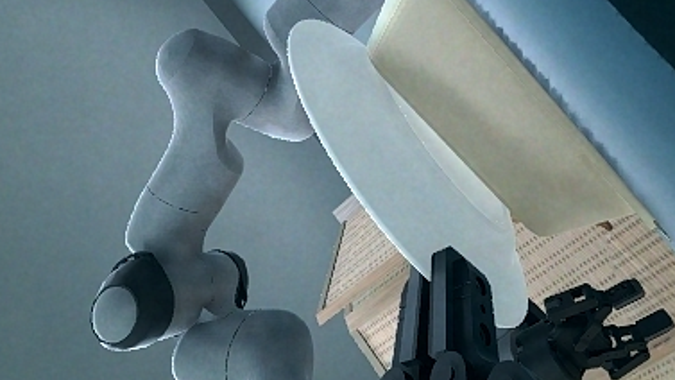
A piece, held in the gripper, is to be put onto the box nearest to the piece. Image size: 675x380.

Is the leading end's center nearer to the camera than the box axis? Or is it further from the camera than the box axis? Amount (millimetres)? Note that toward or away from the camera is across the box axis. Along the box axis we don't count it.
Unclear from this view: probably between 15 mm nearer and 5 mm further. I'd look again from closer, or from another side.
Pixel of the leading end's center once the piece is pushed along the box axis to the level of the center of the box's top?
x=456, y=131
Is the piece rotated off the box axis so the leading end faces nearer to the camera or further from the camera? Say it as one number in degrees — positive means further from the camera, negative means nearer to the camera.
4
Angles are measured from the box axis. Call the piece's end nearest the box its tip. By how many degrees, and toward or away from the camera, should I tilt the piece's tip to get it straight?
4 degrees, toward the camera.
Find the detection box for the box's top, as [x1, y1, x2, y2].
[360, 44, 540, 244]
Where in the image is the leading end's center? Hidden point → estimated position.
x=449, y=137
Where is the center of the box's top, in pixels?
x=457, y=132
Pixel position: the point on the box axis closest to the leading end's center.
x=449, y=139
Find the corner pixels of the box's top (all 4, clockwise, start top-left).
x=360, y=57, x=391, y=44, x=519, y=181, x=540, y=244
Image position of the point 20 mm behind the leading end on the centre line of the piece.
x=423, y=156
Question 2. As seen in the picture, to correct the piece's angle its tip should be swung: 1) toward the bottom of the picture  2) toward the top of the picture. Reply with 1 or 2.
2
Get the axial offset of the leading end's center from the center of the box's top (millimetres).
6 mm
